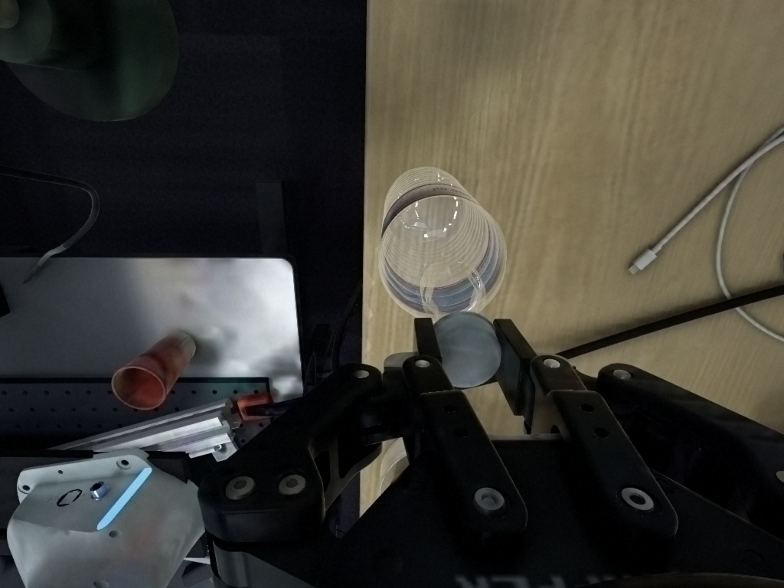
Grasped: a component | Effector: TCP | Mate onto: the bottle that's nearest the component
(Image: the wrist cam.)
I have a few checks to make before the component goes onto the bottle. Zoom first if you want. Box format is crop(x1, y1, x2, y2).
crop(350, 220, 570, 440)
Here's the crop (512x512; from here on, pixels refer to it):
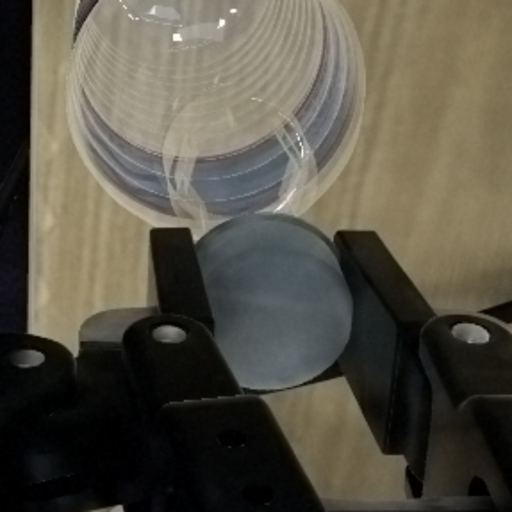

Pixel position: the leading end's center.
[260, 287]

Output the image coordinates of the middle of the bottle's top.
[243, 183]

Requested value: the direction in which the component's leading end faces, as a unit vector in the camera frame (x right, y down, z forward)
[0.00, -0.39, 0.92]

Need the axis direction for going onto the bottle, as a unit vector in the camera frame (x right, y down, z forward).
[0.01, -0.39, 0.92]

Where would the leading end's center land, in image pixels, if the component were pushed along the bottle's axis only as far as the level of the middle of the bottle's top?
[258, 278]

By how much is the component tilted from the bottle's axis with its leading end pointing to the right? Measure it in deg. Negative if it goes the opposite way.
-1

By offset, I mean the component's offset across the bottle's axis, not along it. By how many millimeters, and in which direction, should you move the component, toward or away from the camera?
18.5 mm toward the camera

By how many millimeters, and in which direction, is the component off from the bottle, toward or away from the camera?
18.5 mm away from the camera
